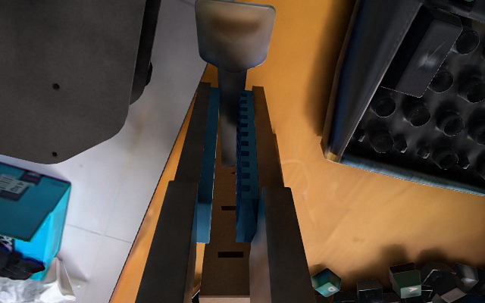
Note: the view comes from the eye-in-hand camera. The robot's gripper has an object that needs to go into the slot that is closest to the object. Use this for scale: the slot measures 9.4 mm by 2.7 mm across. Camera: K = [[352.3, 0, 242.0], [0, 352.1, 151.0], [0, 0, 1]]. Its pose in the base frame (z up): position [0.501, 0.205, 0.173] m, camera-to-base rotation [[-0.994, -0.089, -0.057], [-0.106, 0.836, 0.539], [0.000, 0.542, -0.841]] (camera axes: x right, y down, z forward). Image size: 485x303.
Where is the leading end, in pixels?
[228, 167]
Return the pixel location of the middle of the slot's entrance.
[232, 208]
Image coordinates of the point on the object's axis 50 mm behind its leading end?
[235, 35]
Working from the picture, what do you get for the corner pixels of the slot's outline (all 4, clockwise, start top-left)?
[221, 205], [243, 205], [243, 210], [220, 210]
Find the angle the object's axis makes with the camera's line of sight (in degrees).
49 degrees
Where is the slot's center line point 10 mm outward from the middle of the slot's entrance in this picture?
[231, 189]
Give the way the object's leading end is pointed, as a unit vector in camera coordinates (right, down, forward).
[-0.07, 0.79, 0.61]
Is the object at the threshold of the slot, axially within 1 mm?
no
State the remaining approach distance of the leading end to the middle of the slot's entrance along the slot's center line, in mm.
23 mm
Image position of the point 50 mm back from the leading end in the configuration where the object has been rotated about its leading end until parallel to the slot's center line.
[222, 31]
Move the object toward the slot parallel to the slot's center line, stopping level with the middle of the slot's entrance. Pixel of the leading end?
[230, 212]
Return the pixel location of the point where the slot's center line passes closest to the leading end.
[230, 163]
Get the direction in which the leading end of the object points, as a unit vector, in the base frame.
[-0.04, 1.00, -0.09]
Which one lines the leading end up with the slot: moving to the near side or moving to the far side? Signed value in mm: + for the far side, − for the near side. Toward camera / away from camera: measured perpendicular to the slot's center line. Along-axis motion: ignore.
3
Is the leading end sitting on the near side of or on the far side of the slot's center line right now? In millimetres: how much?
near side, 3 mm
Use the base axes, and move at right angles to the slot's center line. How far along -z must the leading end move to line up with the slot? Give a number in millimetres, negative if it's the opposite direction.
3
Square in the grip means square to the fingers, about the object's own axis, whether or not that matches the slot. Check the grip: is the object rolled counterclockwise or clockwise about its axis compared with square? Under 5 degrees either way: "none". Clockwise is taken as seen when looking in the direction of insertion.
none
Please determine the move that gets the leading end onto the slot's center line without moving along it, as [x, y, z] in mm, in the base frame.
[-0.7, -0.1, -2.9]
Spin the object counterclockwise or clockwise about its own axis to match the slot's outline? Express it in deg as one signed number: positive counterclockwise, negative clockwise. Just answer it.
0
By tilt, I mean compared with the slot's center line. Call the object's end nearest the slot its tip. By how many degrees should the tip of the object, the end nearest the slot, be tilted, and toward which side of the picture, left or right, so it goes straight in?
4° to the right
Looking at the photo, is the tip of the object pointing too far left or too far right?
It's pointing too far left.
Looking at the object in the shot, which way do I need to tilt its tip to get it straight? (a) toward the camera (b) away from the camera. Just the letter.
a
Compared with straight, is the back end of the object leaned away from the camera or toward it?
Toward the camera
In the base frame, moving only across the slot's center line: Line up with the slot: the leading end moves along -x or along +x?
-x
